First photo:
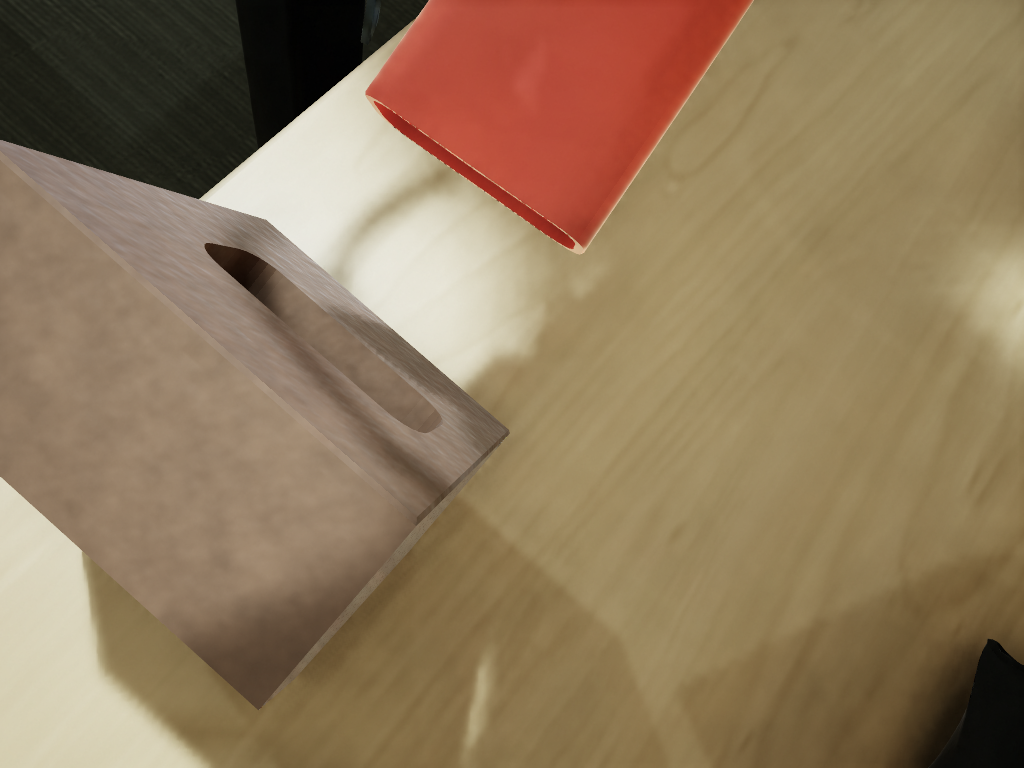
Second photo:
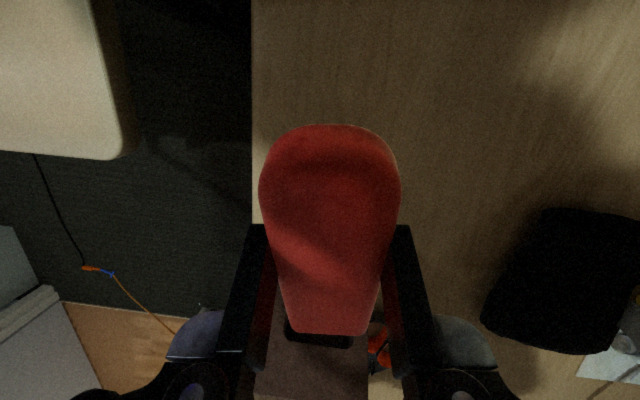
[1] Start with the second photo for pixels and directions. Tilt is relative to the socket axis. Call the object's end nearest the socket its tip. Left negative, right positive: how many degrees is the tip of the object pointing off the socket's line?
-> 5°
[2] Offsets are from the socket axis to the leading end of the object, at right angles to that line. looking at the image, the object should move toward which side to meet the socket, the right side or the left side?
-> the left side
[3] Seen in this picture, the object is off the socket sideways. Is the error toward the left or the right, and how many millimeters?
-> Toward the right, 2.7 mm
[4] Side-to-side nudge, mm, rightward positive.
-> -2.7 mm
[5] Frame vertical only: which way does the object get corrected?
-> Toward the top
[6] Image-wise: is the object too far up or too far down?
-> Too far down
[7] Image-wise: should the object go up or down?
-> Up
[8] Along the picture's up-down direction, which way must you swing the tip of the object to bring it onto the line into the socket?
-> Upward
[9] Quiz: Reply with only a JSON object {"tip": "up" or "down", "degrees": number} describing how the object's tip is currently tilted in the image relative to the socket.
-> {"tip": "down", "degrees": 6}
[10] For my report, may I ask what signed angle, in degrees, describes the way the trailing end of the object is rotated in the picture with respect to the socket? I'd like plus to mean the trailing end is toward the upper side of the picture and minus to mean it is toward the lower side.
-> +6°
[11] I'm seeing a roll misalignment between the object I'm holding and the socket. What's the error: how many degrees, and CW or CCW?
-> 4° CCW
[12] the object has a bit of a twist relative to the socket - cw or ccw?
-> ccw
